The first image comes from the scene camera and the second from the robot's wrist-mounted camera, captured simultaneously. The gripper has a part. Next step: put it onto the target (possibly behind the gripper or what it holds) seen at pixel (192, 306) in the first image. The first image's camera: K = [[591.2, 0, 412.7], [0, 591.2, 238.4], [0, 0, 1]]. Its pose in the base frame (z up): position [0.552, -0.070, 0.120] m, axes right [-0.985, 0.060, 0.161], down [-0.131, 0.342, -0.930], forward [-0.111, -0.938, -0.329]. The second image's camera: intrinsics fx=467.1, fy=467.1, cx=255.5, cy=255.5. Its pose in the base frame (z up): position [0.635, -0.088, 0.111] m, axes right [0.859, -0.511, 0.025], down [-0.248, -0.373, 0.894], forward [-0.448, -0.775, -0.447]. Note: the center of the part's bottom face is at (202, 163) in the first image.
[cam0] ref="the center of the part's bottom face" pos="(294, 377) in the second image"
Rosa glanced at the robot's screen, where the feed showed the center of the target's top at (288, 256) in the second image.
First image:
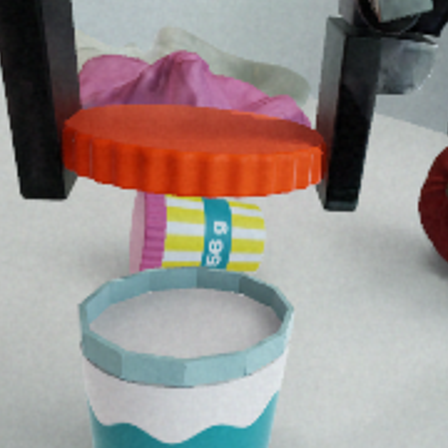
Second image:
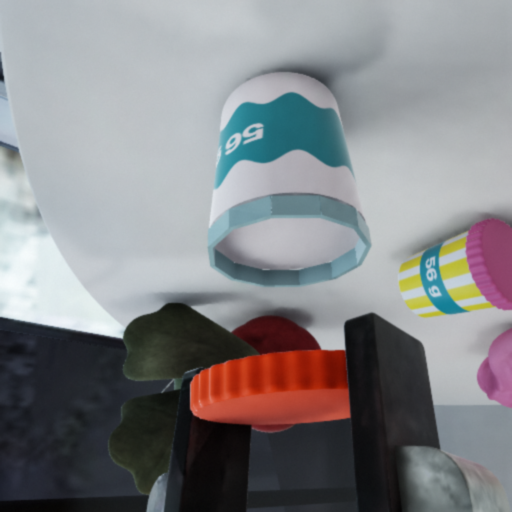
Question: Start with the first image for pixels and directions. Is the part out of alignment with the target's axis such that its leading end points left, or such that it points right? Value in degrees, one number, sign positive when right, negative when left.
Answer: 1

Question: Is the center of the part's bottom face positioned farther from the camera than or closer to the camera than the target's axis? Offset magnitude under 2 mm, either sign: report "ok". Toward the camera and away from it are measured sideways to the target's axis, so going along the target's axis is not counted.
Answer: ok

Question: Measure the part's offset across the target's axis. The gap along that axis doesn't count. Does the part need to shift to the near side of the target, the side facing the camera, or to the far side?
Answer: near

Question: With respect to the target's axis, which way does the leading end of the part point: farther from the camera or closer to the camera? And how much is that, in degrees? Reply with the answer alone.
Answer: Closer, 1°

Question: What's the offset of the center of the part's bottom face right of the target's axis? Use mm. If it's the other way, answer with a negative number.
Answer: 0.9

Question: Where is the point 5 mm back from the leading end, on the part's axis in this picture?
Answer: (203, 139)

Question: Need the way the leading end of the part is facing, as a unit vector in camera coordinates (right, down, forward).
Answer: [-0.13, 0.94, 0.33]

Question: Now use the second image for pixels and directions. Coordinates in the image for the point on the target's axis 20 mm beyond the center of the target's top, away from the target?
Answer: (292, 324)

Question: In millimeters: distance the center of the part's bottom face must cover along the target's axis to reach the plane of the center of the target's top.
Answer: 33.4 mm

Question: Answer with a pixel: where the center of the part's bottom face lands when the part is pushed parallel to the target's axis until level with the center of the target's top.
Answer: (287, 258)

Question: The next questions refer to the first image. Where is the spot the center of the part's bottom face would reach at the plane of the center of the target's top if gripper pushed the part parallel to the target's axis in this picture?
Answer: (196, 305)
